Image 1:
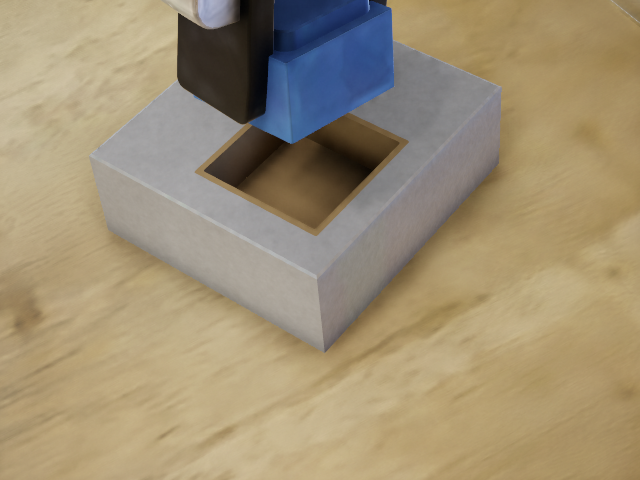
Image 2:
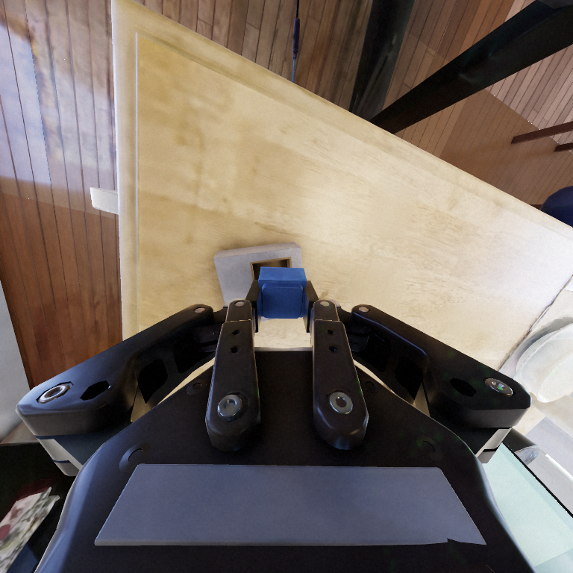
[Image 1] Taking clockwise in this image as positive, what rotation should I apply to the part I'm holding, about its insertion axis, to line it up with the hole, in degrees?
-7°
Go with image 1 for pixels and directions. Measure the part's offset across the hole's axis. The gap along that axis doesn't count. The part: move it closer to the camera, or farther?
Farther
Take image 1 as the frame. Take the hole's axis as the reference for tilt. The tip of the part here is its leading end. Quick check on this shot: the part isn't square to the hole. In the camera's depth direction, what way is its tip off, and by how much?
Toward the camera, 13°
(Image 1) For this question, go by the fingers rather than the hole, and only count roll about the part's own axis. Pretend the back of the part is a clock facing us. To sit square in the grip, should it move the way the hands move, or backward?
It should move backward, 2°.
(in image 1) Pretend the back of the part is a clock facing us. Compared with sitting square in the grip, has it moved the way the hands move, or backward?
It has moved the way the hands move, 2°.
